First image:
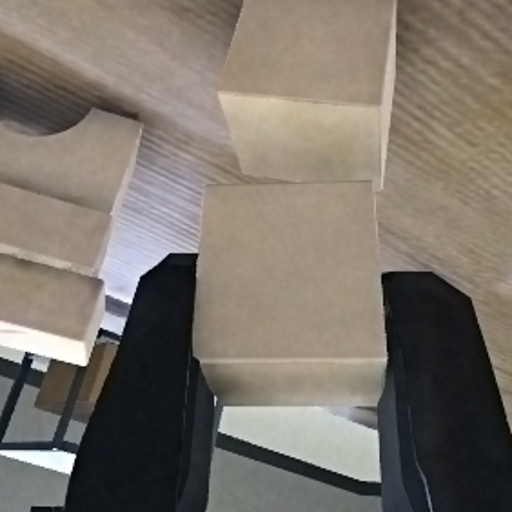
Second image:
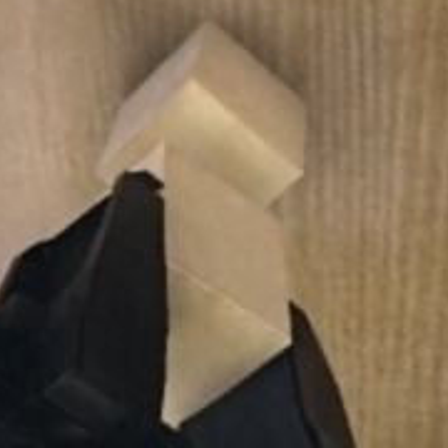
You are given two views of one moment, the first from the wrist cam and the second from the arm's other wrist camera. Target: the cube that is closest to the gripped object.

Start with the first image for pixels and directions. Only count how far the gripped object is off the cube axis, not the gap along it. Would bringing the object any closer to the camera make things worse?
No

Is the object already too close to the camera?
No

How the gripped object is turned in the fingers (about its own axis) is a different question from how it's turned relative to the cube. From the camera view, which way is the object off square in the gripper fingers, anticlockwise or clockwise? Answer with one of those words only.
anticlockwise

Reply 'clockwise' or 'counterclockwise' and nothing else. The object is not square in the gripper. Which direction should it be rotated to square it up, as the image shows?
clockwise

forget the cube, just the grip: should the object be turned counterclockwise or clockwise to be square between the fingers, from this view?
clockwise

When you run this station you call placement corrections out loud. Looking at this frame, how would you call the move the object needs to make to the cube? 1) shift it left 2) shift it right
1

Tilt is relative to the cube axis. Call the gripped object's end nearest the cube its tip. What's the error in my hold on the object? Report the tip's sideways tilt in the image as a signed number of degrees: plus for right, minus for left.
-10°
